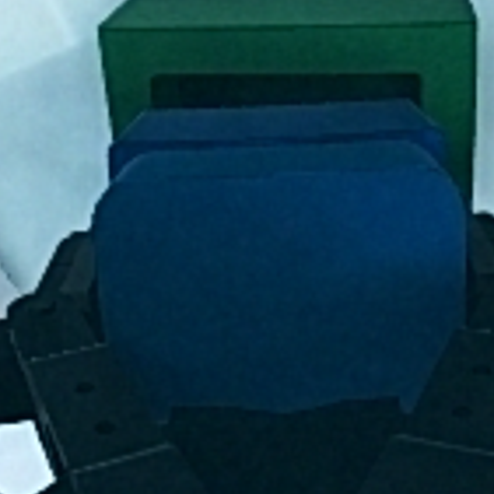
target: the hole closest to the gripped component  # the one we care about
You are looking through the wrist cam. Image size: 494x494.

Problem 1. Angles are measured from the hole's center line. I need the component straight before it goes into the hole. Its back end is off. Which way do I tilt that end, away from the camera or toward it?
Away from the camera.
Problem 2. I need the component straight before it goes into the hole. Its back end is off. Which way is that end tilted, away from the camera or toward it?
Toward the camera.
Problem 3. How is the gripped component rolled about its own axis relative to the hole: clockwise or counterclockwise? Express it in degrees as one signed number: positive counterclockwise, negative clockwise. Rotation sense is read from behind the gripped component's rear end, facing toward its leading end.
0.3
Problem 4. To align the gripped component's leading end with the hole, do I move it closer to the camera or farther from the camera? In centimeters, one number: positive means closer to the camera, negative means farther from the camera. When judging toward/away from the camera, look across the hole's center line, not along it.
0.0
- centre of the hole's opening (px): (290, 195)
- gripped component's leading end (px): (282, 234)
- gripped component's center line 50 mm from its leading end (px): (284, 323)
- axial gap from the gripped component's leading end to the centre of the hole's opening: 1.8 cm
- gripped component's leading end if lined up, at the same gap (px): (281, 234)
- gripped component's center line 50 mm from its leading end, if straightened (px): (249, 379)
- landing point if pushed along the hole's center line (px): (291, 195)
